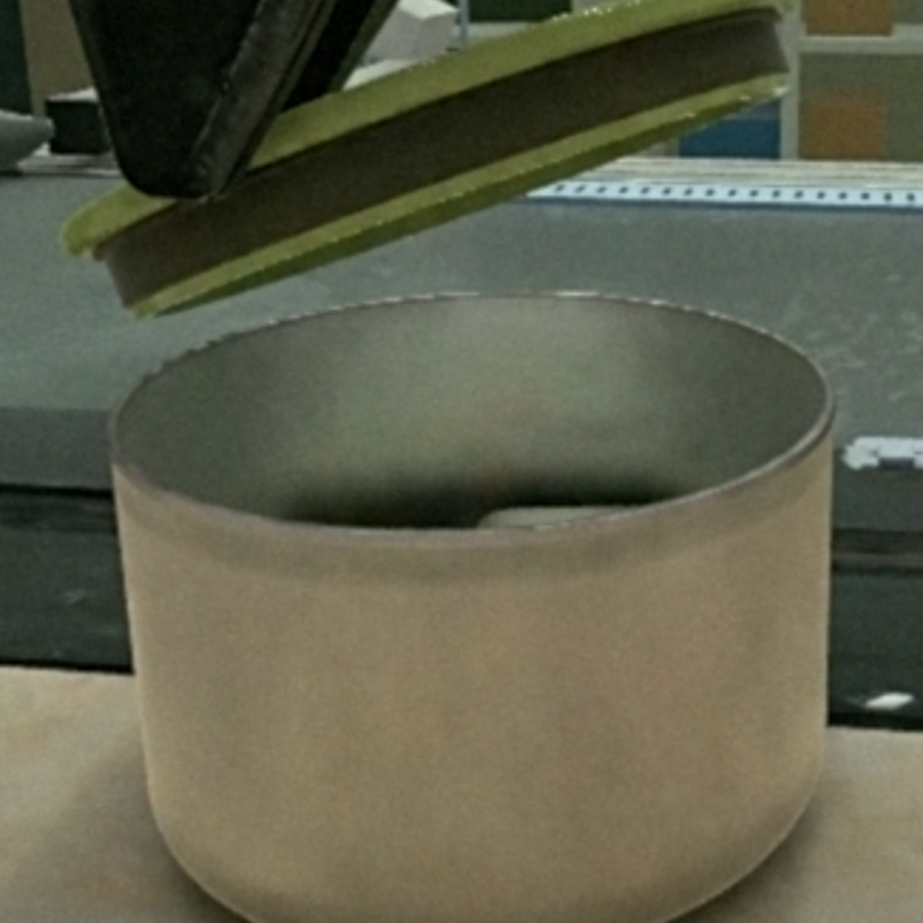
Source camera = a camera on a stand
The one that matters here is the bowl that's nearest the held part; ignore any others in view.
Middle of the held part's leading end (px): [471, 204]
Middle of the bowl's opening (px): [480, 392]
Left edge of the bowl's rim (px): [123, 407]
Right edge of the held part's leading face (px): [783, 92]
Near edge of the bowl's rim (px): [485, 528]
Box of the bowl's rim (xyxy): [117, 303, 819, 529]
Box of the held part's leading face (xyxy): [136, 86, 788, 323]
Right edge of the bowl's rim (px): [817, 378]
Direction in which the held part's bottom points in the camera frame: [0.34, 0.94, 0.07]
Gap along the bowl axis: 31 mm
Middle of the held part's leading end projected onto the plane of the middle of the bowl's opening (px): [478, 391]
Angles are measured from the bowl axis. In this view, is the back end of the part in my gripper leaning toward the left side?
Yes
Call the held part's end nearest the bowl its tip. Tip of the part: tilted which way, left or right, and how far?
18° to the right
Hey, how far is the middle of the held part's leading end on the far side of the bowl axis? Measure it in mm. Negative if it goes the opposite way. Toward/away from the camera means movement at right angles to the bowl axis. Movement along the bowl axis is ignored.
1
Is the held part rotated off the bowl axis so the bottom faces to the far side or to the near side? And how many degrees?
Near side, 13 degrees
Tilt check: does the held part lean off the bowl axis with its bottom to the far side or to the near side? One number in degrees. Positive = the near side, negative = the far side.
13
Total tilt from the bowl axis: 22 degrees
